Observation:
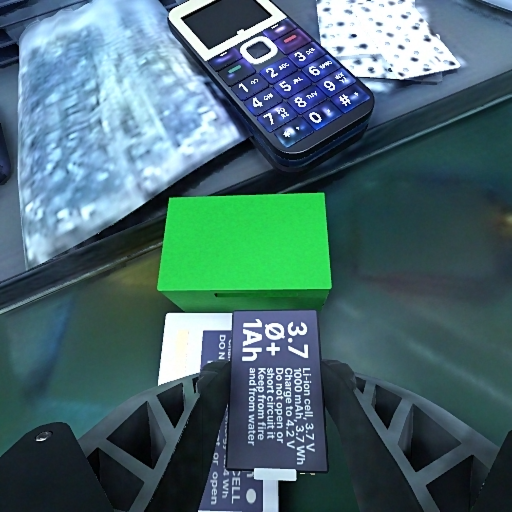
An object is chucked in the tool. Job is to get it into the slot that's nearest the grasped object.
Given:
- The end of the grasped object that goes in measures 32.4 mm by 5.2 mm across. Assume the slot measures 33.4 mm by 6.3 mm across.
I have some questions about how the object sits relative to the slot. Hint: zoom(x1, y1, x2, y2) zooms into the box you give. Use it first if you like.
zoom(160, 212, 460, 512)
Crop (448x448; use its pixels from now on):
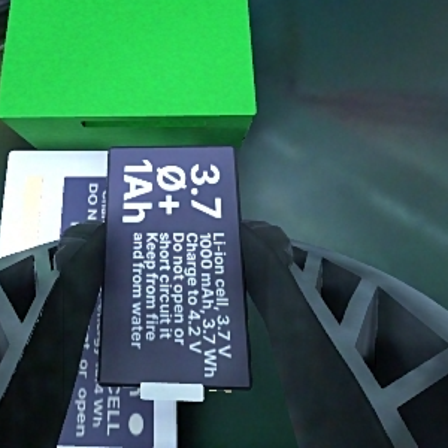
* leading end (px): (171, 147)
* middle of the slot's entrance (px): (142, 124)
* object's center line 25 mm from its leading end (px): (172, 251)
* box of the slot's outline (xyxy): [79, 120, 205, 127]
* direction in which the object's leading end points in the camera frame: [0.01, -0.90, 0.44]
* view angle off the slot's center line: 74°
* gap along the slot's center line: 7 mm
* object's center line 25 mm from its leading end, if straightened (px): (172, 251)
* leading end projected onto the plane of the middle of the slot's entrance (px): (171, 119)
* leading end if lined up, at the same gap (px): (142, 151)
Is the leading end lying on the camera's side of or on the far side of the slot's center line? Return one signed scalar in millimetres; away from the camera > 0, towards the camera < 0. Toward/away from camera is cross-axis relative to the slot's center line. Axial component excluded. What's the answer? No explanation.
-5
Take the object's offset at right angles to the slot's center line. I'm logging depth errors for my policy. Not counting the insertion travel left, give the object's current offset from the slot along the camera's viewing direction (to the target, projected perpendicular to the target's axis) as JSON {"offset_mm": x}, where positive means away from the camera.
{"offset_mm": -5}
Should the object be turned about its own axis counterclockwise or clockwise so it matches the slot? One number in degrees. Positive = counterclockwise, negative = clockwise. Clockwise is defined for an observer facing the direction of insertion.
-1
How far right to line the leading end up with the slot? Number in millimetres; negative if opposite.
-8
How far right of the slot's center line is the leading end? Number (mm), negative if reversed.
+8
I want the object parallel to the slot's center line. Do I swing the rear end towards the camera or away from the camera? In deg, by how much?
3° away
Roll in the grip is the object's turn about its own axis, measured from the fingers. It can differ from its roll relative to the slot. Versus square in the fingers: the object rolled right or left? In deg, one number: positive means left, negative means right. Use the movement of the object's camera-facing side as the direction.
+2
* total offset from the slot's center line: 9 mm
